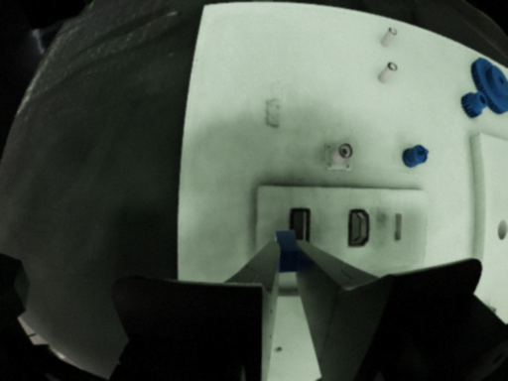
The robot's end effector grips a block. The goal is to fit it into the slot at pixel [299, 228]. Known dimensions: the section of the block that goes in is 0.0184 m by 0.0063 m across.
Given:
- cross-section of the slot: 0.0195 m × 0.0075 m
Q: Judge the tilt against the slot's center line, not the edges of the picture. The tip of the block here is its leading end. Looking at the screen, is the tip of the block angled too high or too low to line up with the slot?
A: Too high

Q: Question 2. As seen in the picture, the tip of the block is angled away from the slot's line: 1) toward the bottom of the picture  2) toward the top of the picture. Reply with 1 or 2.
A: 2

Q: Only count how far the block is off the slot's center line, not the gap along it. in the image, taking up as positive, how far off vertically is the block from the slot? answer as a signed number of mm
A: -8.3 mm

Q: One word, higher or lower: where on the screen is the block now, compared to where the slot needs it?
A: lower

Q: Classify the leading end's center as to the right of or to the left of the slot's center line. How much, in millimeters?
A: Left, 10.4 mm

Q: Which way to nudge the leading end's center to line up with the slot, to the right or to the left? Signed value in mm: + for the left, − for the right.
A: -10.4
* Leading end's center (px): (282, 245)
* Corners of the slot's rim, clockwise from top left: (293, 211), (306, 212), (305, 245), (292, 245)
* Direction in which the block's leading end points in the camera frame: [0.03, -0.03, 1.00]
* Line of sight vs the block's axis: 16 deg

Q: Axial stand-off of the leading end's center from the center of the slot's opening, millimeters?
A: Can't tell exactly when looking along the axis: about 0 to 13 mm. A look from the side would settle it.
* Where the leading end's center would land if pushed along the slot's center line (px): (281, 243)
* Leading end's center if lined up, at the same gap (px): (302, 230)
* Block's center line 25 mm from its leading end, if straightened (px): (287, 254)
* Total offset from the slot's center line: 13.3 mm
